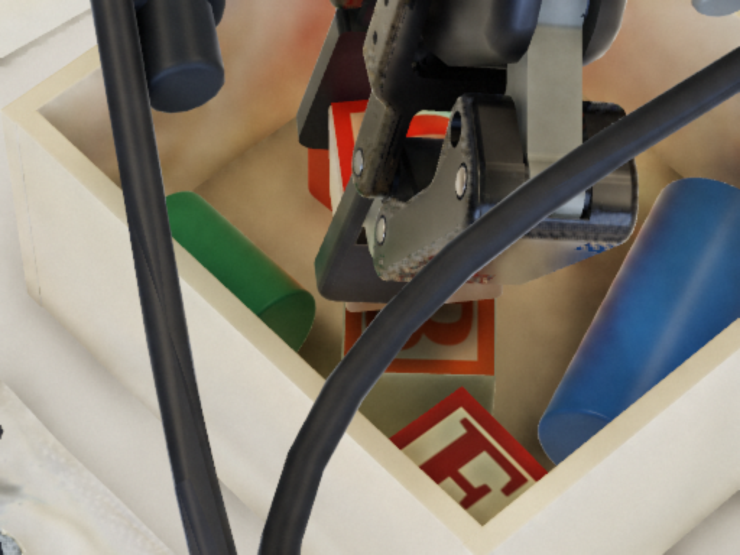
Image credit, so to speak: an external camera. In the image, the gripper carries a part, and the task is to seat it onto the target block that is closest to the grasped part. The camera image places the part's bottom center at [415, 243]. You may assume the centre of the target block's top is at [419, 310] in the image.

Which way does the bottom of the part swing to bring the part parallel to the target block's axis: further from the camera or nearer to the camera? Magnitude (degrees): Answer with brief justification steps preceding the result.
Bottom at [415, 243]
10 mm back along its center line: [415, 215]
If it were straight, that would be at [416, 214]
The difference has a component of 0.9 px nearer to the camera
At about 4.21 px/mm, that's 0.9 / 4.21 = 0.2 mm
Its upper end leans asin(0.2 / 10) = 1° that way, so its bottom points further from the camera
Answer: nearer, 1 degree

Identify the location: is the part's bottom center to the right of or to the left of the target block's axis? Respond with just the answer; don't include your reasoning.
left

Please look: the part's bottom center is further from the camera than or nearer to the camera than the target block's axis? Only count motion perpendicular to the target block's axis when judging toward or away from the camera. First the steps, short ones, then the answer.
Bottom at [415, 243], target block at [419, 310]
Gap along the axis ≈ 6.0 mm
Pushed straight on, it lands at [414, 261]
Its miss has a component of 49.0 px further from the camera
Scale that way ≈ 4.21 px/mm
Offset = 49.0 / 4.21 = 11.6 mm
Answer: further

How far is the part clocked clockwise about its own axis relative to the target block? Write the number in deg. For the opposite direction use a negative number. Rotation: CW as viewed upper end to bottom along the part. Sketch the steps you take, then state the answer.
Across its bottom, its midline runs from [337, 251] to [492, 236]
Matched to the target block, that would run from [337, 242] to [493, 245]
So it's rolled about 8° anticlockwise
Answer: -8
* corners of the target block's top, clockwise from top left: [345, 245], [496, 249], [496, 377], [340, 373]
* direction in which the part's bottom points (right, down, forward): [0.00, 0.55, 0.84]
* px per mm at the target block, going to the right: 5.1
